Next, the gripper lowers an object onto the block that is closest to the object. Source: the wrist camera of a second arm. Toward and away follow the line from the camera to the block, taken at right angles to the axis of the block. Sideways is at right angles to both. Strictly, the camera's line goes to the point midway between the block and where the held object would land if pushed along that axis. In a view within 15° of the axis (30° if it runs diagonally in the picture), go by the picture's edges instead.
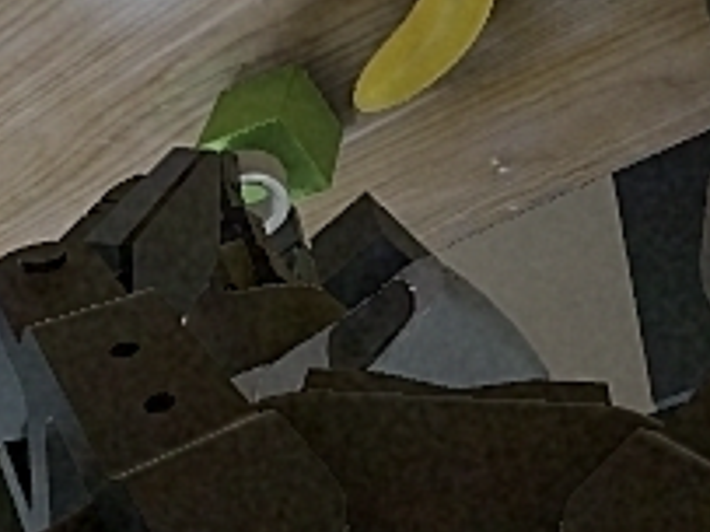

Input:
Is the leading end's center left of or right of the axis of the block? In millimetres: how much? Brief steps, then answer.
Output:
Leading end at (247, 181), block at (262, 170)
Gap along the axis ≈ 11.7 mm
Pushed straight on, it lands at (252, 166)
Its miss has a component of 10.8 px left
Scale that way ≈ 1.89 px/mm
Offset = 10.8 / 1.89 = 5.7 mm
Final answer: Left, 5.7 mm
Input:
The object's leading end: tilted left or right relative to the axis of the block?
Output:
Left
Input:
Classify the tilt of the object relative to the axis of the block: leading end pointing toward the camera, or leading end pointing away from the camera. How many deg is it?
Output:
Away, 15°
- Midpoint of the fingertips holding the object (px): (247, 195)
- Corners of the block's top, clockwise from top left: (192, 150), (278, 118), (331, 190), (248, 218)
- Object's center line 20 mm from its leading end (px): (248, 204)
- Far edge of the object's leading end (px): (238, 213)
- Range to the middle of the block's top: 46.8 cm
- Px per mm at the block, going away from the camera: 1.4
